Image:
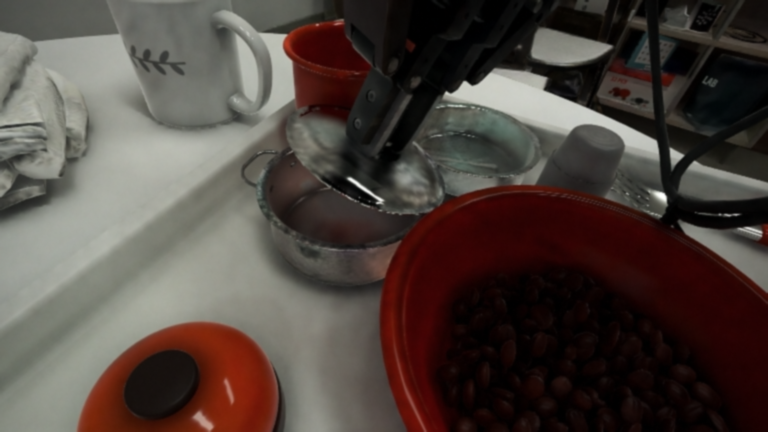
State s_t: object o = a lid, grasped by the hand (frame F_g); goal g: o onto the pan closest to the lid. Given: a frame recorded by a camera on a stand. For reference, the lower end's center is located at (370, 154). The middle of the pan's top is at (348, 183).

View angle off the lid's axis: 62°
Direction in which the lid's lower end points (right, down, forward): [-0.42, 0.70, 0.58]
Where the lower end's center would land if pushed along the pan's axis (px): (368, 181)
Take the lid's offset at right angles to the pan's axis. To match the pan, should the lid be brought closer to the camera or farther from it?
Closer
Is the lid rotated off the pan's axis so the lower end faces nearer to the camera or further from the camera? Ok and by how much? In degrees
Nearer, 4°
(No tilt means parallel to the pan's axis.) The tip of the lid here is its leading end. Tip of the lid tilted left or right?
Left
